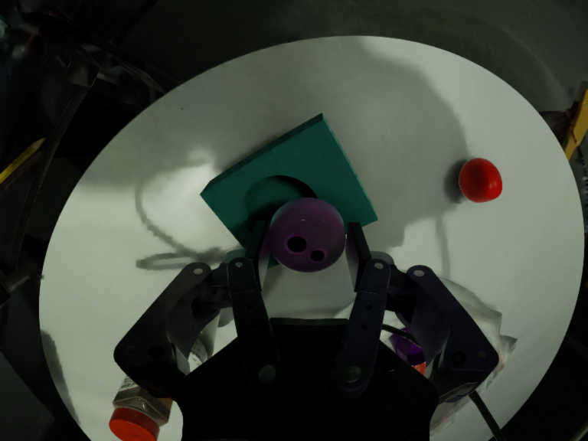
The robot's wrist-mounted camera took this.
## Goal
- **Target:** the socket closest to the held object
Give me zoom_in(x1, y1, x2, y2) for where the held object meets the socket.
zoom_in(200, 90, 410, 300)
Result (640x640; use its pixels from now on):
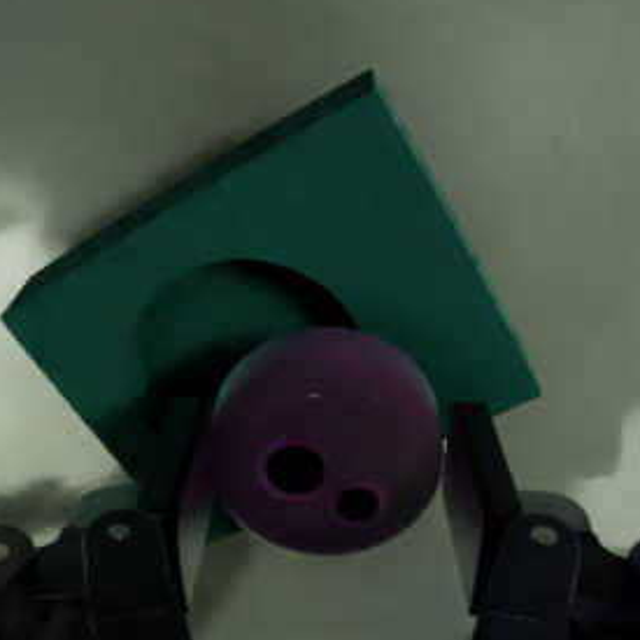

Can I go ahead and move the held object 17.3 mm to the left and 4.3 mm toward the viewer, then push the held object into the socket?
Yes. It's already straight, so go ahead.
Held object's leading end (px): (325, 427)
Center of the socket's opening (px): (244, 374)
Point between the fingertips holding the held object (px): (329, 432)
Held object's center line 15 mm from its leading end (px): (324, 471)
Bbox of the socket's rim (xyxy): [126, 259, 369, 473]
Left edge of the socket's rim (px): (122, 360)
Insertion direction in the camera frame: [0.06, -0.53, 0.84]
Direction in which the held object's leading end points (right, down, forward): [0.05, -0.52, 0.85]

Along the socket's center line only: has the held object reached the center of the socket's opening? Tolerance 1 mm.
No
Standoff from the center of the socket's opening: 9.1 mm
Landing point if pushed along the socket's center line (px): (326, 402)
